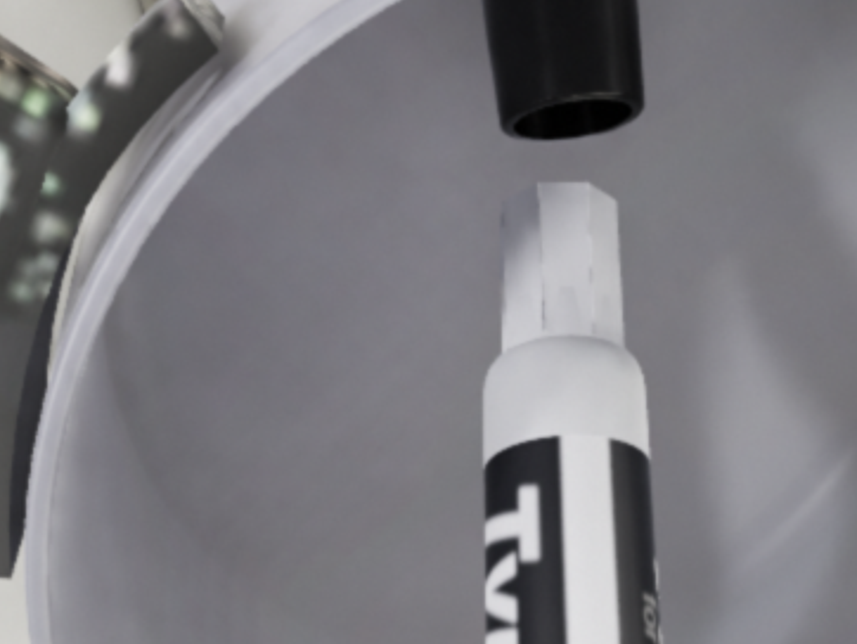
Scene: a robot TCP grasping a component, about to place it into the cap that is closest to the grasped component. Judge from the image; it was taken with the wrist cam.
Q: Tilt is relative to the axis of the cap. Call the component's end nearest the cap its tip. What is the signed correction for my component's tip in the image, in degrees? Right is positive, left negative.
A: -3.4°
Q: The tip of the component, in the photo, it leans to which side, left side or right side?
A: right
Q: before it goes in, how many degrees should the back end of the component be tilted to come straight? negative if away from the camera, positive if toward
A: -17.5°
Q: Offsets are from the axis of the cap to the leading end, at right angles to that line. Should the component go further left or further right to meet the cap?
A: right
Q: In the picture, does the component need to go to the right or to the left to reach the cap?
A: It needs to go to the right.
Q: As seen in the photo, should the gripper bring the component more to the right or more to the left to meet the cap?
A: It should bring it more to the right.
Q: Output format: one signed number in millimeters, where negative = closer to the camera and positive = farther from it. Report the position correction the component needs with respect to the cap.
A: 4.0
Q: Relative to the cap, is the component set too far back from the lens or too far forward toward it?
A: Too far forward toward the lens, 4.0 mm.
